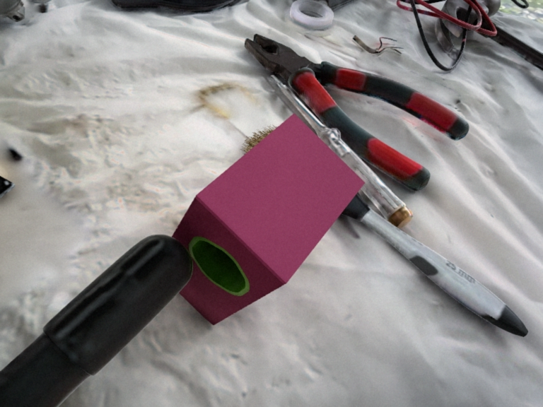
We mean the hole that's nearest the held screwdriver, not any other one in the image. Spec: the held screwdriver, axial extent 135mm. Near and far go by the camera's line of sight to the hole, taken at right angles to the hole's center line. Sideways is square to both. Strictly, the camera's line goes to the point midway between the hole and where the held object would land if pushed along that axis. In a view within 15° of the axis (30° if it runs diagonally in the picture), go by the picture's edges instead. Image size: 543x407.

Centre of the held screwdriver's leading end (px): (180, 246)
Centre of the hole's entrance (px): (218, 267)
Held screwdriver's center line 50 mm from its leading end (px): (44, 378)
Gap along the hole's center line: 4.3 mm
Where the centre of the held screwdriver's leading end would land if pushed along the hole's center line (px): (190, 238)
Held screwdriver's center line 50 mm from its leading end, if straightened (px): (39, 376)
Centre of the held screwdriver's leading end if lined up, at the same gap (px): (209, 276)
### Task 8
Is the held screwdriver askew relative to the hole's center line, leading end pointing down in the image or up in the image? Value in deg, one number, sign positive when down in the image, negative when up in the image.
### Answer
-1
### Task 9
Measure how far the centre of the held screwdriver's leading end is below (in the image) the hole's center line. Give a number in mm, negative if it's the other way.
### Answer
-13.2
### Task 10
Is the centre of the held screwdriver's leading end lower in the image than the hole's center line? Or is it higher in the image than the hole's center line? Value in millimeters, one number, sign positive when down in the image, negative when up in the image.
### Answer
-13.2
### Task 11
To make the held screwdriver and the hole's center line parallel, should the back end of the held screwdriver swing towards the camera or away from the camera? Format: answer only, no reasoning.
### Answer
Towards
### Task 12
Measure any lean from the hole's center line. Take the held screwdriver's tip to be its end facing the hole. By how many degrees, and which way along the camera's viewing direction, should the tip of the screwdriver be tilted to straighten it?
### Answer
9° away from the camera
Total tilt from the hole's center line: 9°
